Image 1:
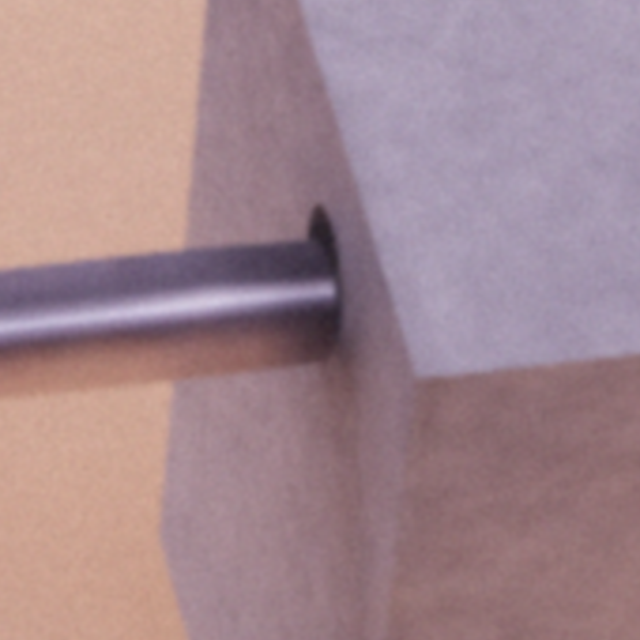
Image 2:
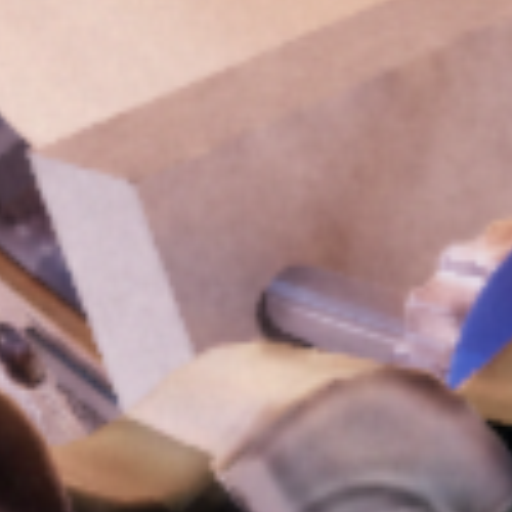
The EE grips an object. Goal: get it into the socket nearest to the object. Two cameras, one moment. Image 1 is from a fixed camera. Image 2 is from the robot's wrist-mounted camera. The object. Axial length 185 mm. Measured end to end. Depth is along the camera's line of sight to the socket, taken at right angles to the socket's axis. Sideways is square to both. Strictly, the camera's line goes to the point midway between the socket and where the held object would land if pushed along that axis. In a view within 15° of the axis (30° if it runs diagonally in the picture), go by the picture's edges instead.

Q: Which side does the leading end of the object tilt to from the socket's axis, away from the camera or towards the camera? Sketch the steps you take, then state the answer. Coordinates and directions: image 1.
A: If it were straight, the object would be seen about 78° from end-on
It's seen about 73° from end-on
Its rear end leans 78 - 73 = 5° towards the camera, so its leading end points away from the camera
Answer: Away
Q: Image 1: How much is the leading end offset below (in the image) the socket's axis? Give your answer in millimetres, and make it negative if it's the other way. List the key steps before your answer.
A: Leading end at [318, 301], socket at [325, 275]
Gap along the axis ≈ 0.7 mm
Pushed straight in, it lands at [329, 299]
Its miss has a component of 25.1 px down in the image
Scale that way ≈ 16.06 px/mm
Offset = 25.1 / 16.06 = 1.6 mm
Answer: +1.6
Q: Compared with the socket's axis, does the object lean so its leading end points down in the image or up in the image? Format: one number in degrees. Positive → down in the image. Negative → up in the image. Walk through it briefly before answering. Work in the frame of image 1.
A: Leading end at [318, 301]
10 mm back along its center line: [164, 316]
If it were straight, that would be at [161, 318]
The difference has a component of 1.7 px up in the image
At about 16.13 px/mm, that's 1.7 / 16.13 = 0.1 mm
Its rear end leans asin(0.1 / 10) = 1° that way, so its leading end points down in the image
Answer: +1
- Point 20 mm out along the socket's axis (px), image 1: [10, 310]
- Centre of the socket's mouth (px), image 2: [294, 312]
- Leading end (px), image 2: [298, 298]
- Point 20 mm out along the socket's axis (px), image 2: [382, 343]
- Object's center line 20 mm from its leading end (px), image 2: [369, 324]
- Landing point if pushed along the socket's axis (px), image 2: [295, 297]
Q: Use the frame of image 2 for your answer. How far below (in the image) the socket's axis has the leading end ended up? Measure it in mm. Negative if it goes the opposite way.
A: -1.6
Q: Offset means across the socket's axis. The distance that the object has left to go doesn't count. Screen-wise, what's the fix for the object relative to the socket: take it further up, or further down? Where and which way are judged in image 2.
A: Take it further down on the screen.
